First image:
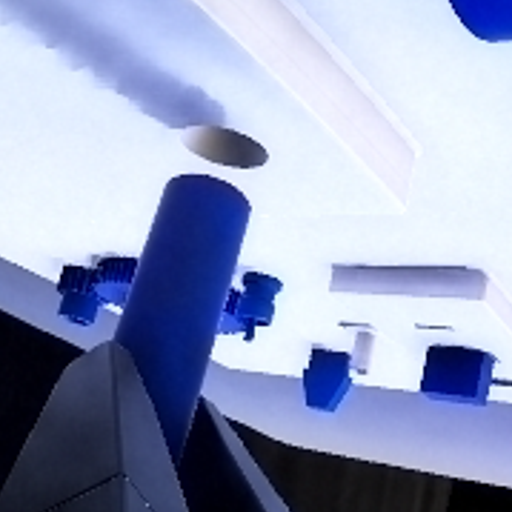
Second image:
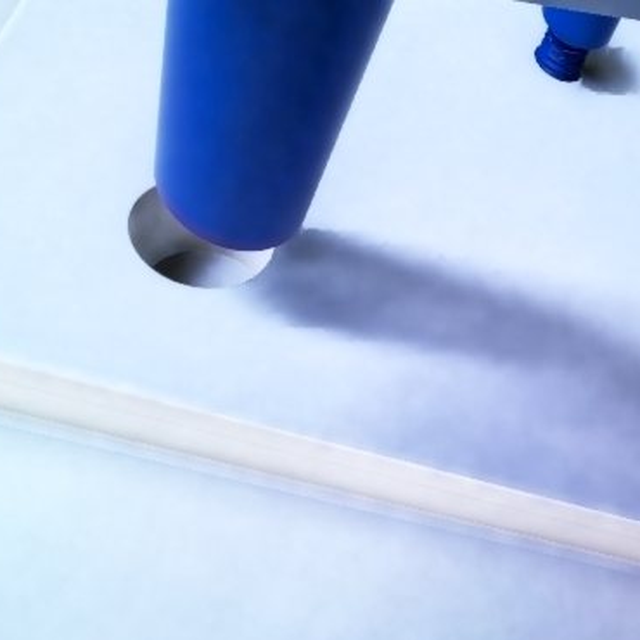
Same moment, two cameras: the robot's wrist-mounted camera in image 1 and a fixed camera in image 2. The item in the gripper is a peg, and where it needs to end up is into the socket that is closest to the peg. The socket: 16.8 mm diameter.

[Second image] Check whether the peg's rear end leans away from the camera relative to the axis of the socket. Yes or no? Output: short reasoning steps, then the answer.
Leading end at (233, 187)
20 mm back along its center line: (268, 42)
If it were straight, that would be at (236, 8)
The difference has a component of 23.7 px toward the camera
At about 8.33 px/mm, that's 23.7 / 8.33 = 2.8 mm
Its rear end leans asin(2.8 / 20) = 8° that way, so its leading end points away from the camera
Answer: no
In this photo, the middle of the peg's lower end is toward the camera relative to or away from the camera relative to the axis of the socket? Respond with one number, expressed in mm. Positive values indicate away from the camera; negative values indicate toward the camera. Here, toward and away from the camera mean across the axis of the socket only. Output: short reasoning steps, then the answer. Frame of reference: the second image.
The second image: leading end at (233, 187), socket at (203, 231)
The first image: leading end at (208, 198), socket at (223, 148)
Let g be the gap along the axis, d the offset away from the second image's camera, and s the offset to the right in the second image
s ≈ 3.3 mm
In the second image it looks 4.8 mm out along the axis: 0.66 g + 0.75 d - 0.02 s = 4.8
In the first image it looks 9.2 mm out along the axis: 0.91 g + 0.35 d - 0.22 s = 9.2
Solving: g = 12.7 mm, d = -4.7 mm
Answer: -4.7
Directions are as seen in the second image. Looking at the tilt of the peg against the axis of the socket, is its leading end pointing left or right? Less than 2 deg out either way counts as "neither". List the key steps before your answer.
Leading end at (233, 187)
20 mm back along its center line: (268, 42)
If it were straight, that would be at (236, 8)
The difference has a component of 32.0 px right
At about 12.69 px/mm, that's 32.0 / 12.69 = 2.5 mm
Its rear end leans asin(2.5 / 20) = 7° that way, so its leading end points left
Answer: left
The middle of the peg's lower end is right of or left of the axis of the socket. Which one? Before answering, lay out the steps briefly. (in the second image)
Leading end at (233, 187), socket at (203, 231)
Gap along the axis ≈ 12.6 mm
Pushed straight in, it lands at (232, 263)
Its miss has a component of 28.6 px right
Scale that way ≈ 8.61 px/mm
Offset = 28.6 / 8.61 = 3.3 mm
Answer: right
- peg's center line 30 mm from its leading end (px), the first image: (160, 353)
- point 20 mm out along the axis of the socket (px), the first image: (197, 247)
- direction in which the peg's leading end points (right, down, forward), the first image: [0.29, -0.89, 0.36]
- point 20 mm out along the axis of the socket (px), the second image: (198, 91)
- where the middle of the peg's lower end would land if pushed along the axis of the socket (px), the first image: (224, 135)
